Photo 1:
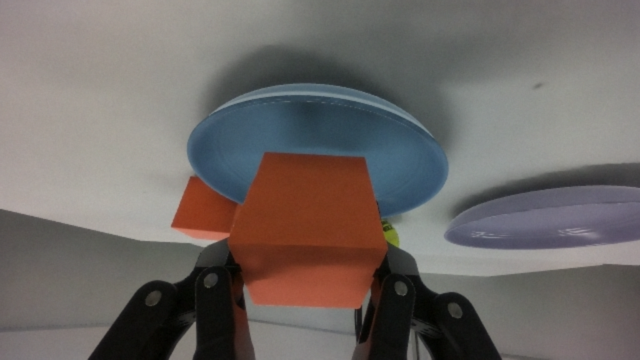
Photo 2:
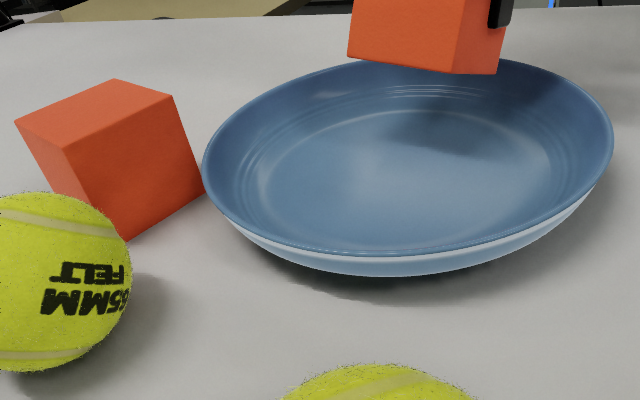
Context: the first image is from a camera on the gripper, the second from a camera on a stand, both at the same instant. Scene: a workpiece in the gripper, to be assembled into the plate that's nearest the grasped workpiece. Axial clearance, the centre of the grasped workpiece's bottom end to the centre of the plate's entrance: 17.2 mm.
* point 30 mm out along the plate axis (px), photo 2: (387, 67)
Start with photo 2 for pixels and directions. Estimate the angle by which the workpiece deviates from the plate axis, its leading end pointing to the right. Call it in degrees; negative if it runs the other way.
-13.2
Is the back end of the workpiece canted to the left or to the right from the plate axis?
right
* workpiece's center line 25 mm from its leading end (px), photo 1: (311, 221)
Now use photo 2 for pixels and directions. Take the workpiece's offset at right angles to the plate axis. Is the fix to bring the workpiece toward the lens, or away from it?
Toward the lens, 30.4 mm.
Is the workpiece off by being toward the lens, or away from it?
Away from the lens, 30.4 mm.
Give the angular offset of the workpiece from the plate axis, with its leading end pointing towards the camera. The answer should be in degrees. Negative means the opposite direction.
18.3
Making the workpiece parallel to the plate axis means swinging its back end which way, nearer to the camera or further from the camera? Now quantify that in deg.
18.3 deg nearer
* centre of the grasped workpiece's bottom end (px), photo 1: (313, 191)
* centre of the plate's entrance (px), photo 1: (316, 189)
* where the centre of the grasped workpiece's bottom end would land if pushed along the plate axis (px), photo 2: (423, 96)
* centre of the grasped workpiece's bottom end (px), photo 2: (422, 66)
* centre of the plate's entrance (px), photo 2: (392, 123)
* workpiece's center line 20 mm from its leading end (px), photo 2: (429, 27)
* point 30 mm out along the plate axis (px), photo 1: (312, 223)
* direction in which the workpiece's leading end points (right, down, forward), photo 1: [0.02, -0.65, 0.76]
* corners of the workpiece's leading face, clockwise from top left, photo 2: (344, 57), (402, 60), (496, 74), (450, 74)
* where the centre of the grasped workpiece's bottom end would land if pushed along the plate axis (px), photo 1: (315, 169)
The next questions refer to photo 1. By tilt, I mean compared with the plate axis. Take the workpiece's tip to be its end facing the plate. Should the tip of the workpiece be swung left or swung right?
It should be swung right.
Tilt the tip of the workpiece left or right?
Right
